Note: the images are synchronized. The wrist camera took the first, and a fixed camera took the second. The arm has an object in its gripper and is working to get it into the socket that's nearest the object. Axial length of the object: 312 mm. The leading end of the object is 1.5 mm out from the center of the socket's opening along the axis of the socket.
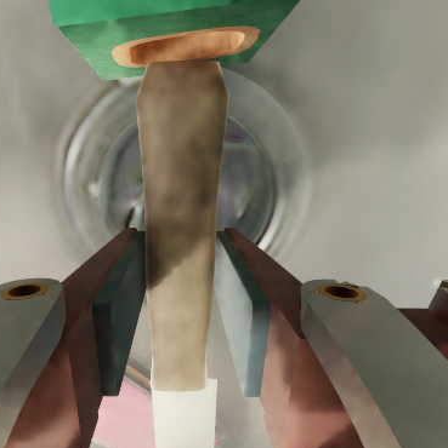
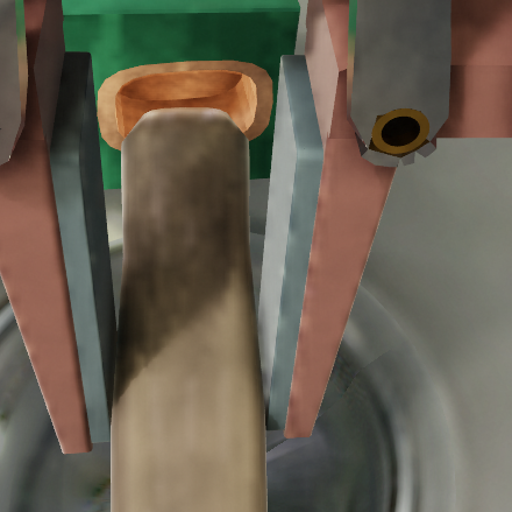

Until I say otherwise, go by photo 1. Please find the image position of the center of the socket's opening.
[184, 49]
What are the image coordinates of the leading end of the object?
[183, 60]
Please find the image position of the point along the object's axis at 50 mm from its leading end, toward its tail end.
[181, 247]
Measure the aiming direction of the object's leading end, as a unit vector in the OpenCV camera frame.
[0.00, -0.90, -0.44]
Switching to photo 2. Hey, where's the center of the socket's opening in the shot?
[187, 108]
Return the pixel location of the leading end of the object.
[186, 124]
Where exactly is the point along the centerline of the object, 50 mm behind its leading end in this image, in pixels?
[189, 336]
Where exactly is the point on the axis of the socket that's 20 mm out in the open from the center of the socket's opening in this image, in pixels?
[200, 177]
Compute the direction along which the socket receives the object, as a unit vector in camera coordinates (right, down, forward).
[-0.25, -0.68, 0.69]
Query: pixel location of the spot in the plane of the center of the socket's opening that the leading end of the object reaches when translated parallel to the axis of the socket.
[185, 120]
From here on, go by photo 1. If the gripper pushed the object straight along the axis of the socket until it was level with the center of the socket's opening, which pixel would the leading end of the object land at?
[182, 53]
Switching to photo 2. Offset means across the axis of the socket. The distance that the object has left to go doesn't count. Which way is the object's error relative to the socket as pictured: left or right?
Left
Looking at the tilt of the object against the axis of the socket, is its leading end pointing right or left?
right
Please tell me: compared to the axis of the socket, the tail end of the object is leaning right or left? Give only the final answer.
left
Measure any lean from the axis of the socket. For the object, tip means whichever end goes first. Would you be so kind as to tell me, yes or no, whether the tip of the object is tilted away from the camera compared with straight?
No
